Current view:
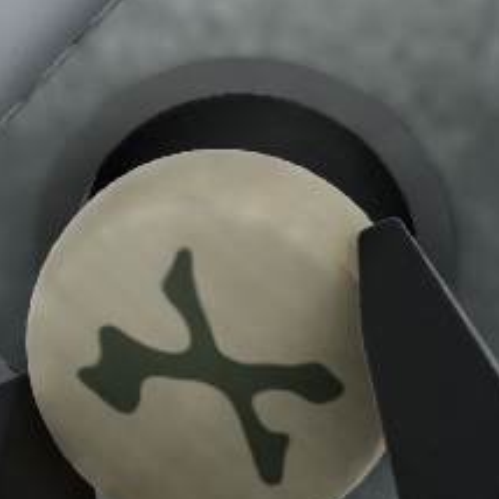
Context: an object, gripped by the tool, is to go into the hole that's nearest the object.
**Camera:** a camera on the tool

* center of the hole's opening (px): [244, 260]
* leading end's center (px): [234, 312]
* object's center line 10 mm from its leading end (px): [213, 357]
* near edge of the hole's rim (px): [277, 97]
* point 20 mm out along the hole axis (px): [228, 336]
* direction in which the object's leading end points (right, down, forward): [0.15, -0.24, 0.96]
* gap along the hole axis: 17.9 mm
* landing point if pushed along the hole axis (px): [247, 246]
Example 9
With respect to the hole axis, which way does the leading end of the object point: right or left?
right
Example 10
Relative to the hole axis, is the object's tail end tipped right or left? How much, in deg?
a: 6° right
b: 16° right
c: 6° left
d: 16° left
c
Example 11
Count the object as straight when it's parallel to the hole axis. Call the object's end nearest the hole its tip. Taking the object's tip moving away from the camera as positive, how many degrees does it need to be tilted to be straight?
2°
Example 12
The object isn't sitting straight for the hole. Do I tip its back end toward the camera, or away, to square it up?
Toward
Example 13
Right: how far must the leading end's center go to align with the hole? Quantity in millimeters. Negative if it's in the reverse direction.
-0.1
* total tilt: 6°
